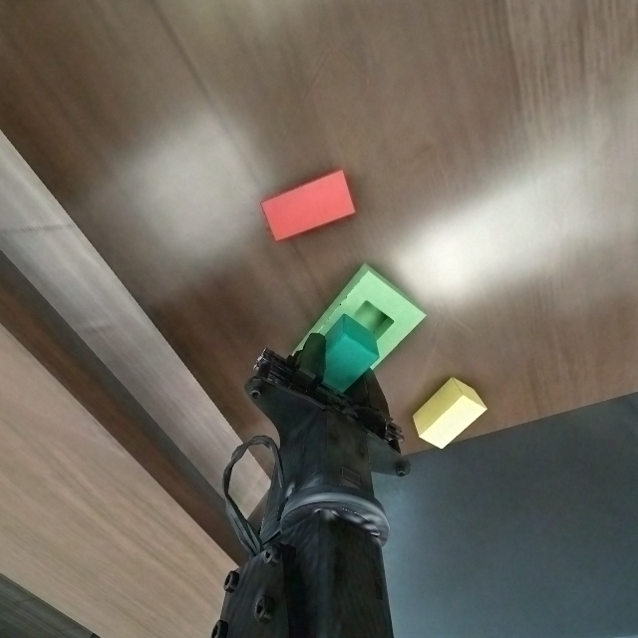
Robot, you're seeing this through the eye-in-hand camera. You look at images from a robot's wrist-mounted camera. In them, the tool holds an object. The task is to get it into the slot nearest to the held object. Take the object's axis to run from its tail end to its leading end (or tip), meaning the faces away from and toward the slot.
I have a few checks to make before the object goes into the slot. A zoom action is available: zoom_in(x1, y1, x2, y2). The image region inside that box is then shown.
zoom_in(230, 230, 410, 410)
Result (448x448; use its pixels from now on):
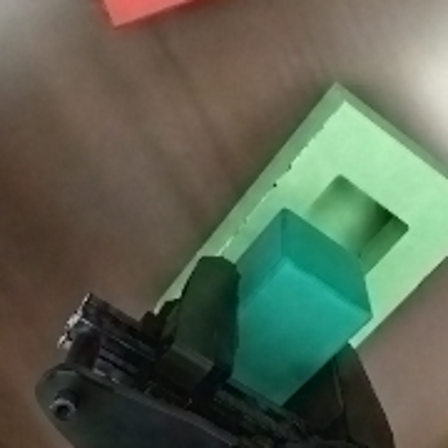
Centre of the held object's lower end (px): (260, 301)

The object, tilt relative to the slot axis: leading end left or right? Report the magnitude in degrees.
1° right

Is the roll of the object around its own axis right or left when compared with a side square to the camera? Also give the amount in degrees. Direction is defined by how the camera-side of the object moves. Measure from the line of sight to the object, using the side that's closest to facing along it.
35° right
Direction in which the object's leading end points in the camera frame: [0.07, -0.46, 0.88]
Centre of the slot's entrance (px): (313, 268)
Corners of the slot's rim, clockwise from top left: (338, 172), (411, 227), (291, 353), (222, 307)

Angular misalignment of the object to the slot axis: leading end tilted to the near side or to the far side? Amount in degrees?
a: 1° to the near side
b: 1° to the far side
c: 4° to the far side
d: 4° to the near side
d

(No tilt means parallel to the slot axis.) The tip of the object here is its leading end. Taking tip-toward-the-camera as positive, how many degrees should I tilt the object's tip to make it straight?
-4 degrees
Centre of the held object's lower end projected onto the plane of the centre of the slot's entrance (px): (261, 267)
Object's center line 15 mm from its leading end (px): (259, 331)

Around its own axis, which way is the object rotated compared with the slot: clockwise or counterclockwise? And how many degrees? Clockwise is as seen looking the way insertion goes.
0°
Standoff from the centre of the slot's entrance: 22.7 mm

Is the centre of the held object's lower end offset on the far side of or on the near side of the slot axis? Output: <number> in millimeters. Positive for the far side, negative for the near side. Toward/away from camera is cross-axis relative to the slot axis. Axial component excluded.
-1.4
